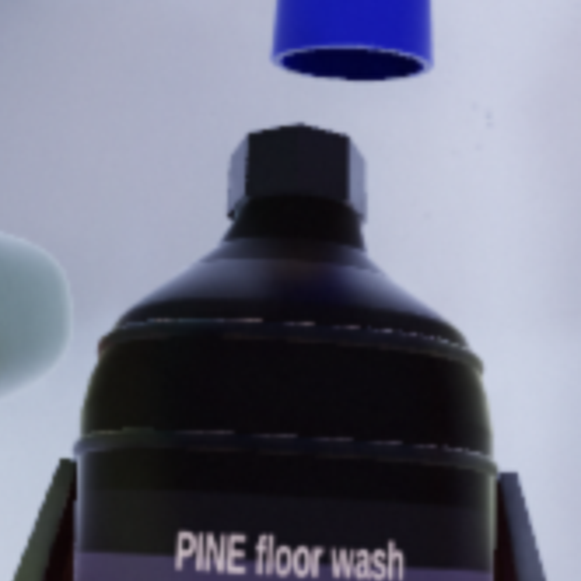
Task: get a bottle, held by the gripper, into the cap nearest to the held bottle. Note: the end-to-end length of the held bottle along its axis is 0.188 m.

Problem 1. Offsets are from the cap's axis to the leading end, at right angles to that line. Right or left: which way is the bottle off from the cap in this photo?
It's off to the left.
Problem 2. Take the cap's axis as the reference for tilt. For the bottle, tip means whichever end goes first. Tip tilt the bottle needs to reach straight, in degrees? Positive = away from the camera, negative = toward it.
-23°
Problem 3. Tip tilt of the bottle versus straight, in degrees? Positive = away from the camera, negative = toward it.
+23°
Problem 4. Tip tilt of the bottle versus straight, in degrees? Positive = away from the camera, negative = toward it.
+23°
